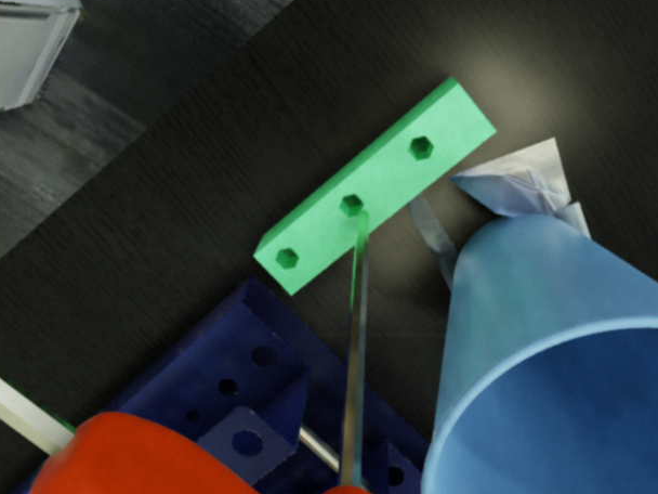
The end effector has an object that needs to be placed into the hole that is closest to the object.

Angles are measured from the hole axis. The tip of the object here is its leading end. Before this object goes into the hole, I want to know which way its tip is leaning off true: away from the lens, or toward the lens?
Toward the lens
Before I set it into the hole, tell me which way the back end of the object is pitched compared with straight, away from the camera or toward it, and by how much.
Away from the camera by 5°
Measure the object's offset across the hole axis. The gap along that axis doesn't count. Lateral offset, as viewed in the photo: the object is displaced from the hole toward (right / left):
Right
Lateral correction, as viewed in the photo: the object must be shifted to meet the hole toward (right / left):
Left
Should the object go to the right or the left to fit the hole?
It should go to the left.
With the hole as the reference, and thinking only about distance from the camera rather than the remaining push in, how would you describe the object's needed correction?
Closer to the camera
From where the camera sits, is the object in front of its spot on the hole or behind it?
behind
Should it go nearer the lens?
Yes
